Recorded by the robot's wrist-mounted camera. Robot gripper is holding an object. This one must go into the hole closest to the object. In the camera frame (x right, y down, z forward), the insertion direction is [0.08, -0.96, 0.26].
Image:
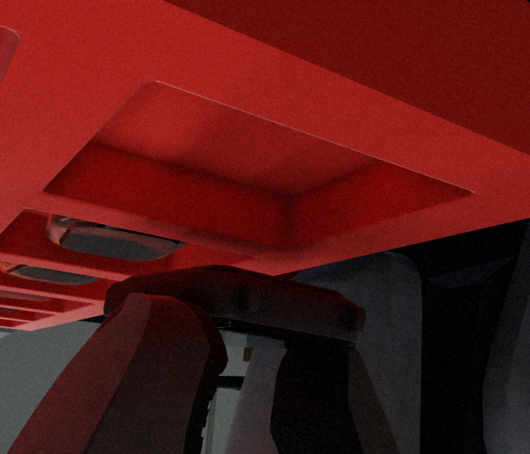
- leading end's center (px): (230, 281)
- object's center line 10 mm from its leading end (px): (223, 334)
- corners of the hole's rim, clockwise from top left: (29, 191), (150, 80), (487, 197), (285, 249)
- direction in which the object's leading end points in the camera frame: [0.12, -0.97, 0.23]
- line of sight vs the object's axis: 82°
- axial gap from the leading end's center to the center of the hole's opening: 10.2 mm
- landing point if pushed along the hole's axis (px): (235, 228)

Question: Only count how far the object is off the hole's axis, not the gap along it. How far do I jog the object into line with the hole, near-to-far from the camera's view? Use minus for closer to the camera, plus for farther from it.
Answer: -22.0 mm

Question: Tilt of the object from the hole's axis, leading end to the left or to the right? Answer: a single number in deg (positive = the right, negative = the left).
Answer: 2

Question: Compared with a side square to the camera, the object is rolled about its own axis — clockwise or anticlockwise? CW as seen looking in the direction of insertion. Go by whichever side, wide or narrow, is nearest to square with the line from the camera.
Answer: clockwise

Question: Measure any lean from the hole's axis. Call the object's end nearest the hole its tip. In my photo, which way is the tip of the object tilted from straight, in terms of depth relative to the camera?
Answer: Toward the camera

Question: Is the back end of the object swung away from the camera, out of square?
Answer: Yes
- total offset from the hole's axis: 22.0 mm
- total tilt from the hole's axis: 3°
